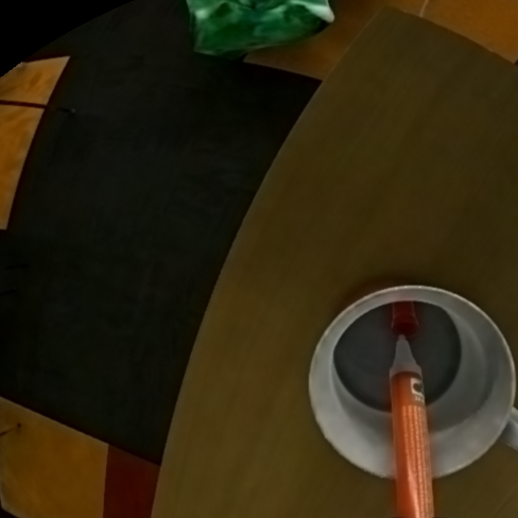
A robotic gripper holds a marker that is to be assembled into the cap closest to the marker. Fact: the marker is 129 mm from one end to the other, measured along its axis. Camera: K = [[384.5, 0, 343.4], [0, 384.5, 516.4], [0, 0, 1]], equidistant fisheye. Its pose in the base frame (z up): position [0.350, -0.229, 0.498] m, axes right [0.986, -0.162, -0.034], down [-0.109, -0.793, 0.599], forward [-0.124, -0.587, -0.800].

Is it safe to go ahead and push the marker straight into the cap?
Not yet. Move the marker 2.5 mm right and 2.0 mm away from the camera. Then guide it straight in.

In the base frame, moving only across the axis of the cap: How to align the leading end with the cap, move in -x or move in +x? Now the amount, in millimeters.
2.6 mm +x

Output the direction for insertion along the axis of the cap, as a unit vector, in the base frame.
[0.08, 0.64, -0.76]

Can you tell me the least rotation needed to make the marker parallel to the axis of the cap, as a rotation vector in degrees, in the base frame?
[1, -1, 0]

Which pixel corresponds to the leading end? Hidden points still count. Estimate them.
(401, 335)

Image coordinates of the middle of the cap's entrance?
(405, 329)

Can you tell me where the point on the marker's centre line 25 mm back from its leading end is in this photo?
(405, 371)

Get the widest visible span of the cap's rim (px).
23

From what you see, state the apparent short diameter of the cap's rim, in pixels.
14

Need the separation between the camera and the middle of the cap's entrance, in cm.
22.5 cm

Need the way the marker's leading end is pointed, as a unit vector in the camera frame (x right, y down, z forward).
[0.00, -0.97, 0.24]

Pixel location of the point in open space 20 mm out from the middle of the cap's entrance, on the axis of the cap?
(408, 357)

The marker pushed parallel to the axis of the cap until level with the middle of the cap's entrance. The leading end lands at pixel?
(400, 327)
